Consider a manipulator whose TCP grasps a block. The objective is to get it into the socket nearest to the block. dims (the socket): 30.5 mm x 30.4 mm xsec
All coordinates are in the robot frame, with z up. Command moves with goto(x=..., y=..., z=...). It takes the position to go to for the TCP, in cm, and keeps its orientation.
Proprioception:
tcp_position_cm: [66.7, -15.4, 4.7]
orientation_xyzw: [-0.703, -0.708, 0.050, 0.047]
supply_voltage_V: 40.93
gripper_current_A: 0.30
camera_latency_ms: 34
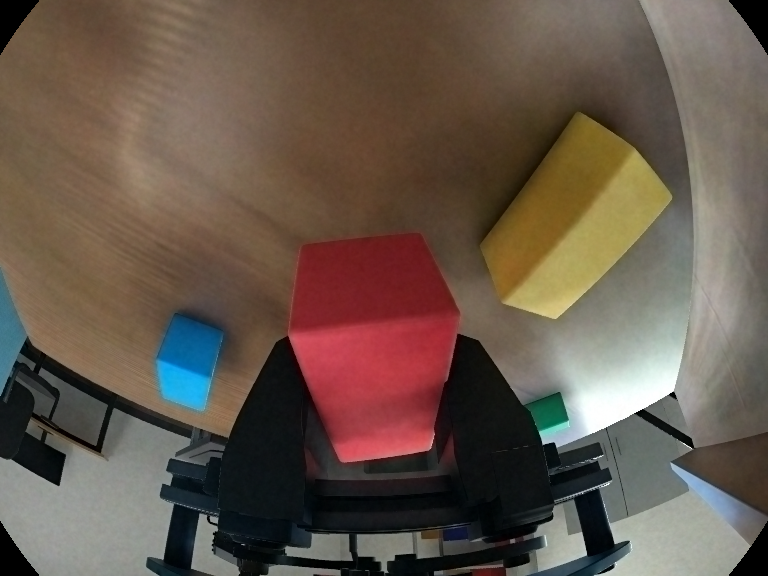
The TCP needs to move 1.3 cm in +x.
goto(x=68.0, y=-15.4, z=4.7)
